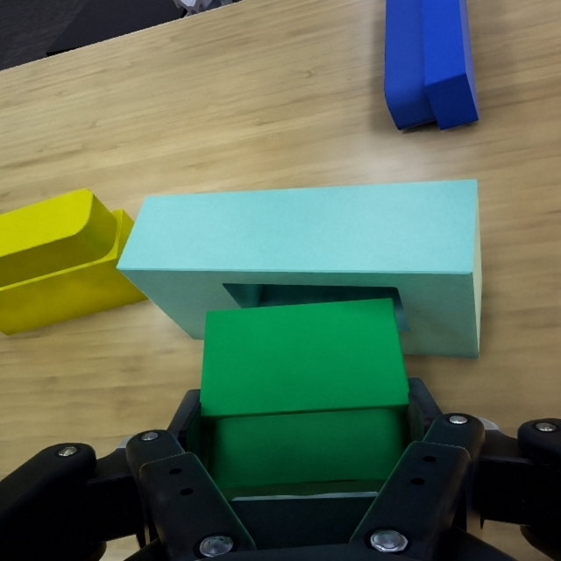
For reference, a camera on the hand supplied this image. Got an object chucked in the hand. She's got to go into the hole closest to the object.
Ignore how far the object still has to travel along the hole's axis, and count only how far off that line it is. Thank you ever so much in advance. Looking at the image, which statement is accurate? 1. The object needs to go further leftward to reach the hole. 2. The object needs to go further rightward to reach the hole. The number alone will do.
2
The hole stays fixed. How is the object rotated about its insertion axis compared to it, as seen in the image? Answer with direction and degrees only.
clockwise 13 degrees
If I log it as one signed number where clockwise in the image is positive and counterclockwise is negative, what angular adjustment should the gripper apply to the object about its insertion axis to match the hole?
-13°
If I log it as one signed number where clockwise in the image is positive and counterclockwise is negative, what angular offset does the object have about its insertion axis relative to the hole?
13°
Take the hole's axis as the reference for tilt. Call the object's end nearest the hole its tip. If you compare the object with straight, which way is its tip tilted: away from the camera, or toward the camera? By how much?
Away from the camera, 10 degrees
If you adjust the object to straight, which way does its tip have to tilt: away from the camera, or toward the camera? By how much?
Toward the camera, 10 degrees
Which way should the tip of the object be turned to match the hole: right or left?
Right
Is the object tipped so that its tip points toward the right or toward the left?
Its tip points toward the left.
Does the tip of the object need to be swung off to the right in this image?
Yes.
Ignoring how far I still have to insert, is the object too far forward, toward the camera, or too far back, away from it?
It's too far forward.
